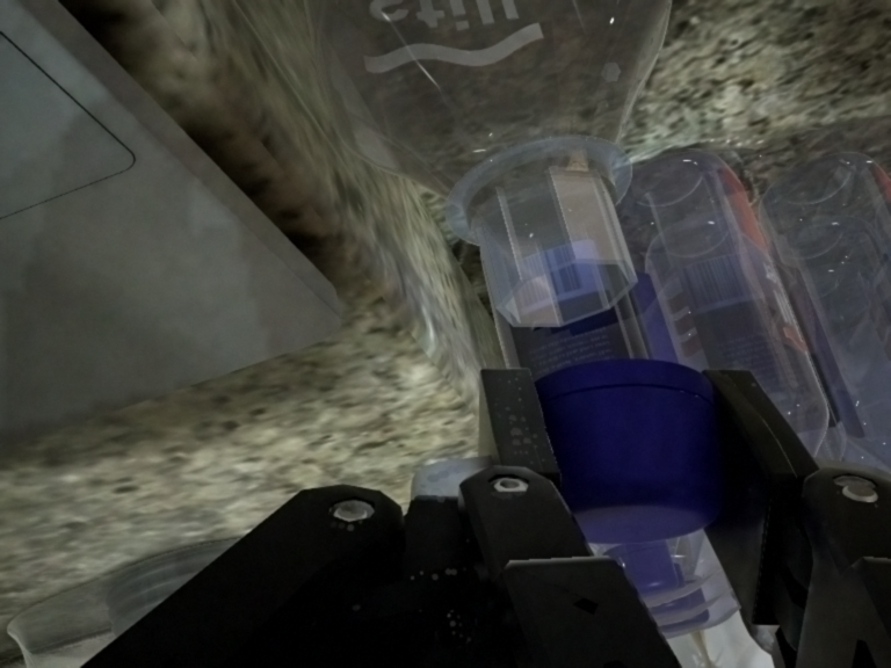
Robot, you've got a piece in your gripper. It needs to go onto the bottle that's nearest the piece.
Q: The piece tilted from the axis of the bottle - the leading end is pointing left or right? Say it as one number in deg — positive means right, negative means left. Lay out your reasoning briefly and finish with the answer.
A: Leading end at [616, 395]
20 mm back along its center line: [626, 521]
If it were straight, that would be at [652, 518]
The difference has a component of 26.6 px left
At about 6.84 px/mm, that's 26.6 / 6.84 = 3.9 mm
Its back end leans asin(3.9 / 20) = 11° that way, so its leading end points right
Answer: 11
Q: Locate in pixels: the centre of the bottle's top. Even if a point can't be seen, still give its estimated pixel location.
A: [567, 294]
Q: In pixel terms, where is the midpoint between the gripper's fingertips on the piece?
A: [607, 431]
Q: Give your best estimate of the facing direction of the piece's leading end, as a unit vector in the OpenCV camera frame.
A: [-0.01, -0.91, 0.42]
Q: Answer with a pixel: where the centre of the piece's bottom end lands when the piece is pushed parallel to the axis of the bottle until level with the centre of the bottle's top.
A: [584, 288]
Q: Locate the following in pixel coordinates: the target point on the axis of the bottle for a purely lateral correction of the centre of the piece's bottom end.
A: [598, 401]
